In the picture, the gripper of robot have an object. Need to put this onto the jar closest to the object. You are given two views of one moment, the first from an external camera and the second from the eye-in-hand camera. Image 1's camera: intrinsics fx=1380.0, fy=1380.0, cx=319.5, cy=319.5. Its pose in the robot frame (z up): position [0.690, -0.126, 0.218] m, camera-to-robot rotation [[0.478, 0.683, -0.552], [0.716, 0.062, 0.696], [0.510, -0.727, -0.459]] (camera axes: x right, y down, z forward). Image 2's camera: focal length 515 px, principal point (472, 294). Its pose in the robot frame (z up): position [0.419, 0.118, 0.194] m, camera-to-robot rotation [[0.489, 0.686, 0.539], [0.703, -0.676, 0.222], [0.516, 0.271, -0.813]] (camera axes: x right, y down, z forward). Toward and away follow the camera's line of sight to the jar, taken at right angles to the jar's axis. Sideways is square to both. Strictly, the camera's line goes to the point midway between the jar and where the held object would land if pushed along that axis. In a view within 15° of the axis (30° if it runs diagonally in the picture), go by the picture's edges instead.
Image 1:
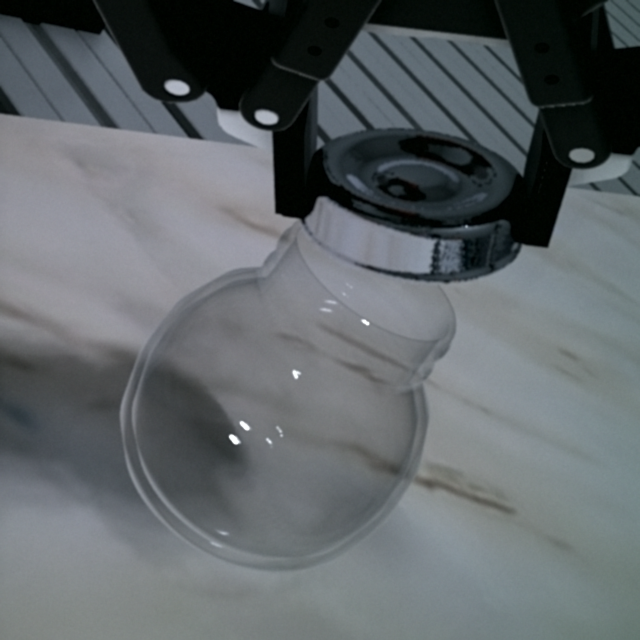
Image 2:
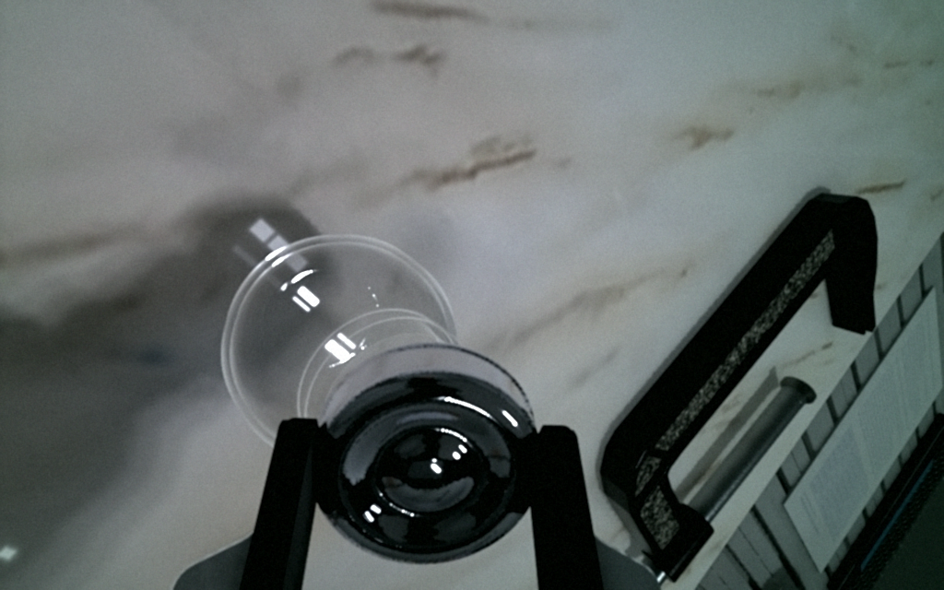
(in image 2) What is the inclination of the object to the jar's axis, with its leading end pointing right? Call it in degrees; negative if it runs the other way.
21.8
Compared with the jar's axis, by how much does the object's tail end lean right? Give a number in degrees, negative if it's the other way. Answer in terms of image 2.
-21.8
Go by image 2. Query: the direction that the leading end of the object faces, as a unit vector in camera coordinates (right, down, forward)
[-0.10, -0.33, 0.94]
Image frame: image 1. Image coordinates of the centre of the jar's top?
(375, 277)
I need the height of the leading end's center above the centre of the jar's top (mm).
15.9
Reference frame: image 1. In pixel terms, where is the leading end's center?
(410, 227)
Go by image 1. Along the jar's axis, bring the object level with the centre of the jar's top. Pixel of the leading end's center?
(375, 277)
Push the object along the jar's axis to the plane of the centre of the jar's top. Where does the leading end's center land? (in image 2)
(401, 410)
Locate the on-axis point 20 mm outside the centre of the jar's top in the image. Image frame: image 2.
(436, 448)
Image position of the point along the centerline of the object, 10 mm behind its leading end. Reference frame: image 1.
(416, 189)
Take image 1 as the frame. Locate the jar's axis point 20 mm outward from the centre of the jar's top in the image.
(421, 214)
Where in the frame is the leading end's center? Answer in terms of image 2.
(428, 439)
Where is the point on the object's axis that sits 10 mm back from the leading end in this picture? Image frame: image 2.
(428, 465)
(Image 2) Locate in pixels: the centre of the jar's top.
(402, 410)
